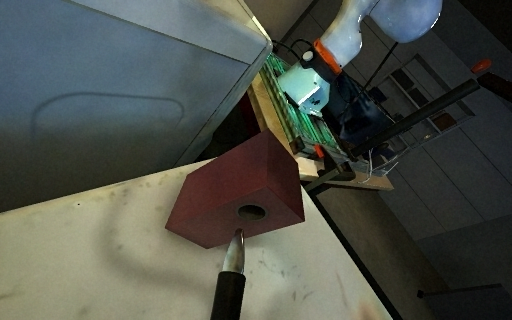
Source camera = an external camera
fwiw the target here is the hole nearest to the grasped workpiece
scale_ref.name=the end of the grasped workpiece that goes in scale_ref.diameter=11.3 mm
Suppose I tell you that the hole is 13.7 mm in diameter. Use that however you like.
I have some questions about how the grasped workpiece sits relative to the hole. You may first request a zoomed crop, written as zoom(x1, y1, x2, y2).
zoom(170, 150, 340, 320)
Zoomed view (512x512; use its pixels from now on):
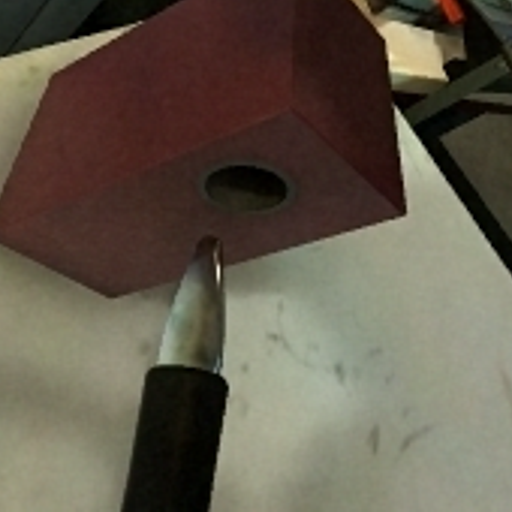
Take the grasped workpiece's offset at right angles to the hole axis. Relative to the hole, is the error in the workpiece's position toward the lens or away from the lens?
Away from the lens
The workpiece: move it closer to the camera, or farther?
Closer
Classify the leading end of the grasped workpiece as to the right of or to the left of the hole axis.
Left
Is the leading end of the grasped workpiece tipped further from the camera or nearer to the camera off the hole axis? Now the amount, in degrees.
4 degrees nearer
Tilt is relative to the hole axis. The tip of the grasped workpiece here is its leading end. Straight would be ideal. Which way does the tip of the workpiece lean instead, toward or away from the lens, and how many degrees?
Toward the lens, 4°
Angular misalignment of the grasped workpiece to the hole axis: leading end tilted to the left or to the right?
Right
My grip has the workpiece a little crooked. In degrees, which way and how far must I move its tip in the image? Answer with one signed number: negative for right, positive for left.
2°
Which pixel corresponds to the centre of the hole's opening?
(246, 189)
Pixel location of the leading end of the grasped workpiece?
(210, 238)
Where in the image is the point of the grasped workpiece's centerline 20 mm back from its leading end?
(187, 384)
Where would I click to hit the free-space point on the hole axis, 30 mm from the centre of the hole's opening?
(226, 396)
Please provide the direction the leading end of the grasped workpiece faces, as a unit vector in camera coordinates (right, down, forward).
[0.10, -0.73, 0.68]
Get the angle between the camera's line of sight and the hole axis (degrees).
59
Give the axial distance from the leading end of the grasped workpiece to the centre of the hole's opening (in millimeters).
8
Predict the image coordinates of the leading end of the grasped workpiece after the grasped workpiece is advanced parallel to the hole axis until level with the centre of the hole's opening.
(217, 191)
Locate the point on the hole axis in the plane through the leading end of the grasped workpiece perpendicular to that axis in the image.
(241, 236)
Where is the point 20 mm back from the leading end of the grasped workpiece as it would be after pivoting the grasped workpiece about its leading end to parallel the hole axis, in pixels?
(191, 382)
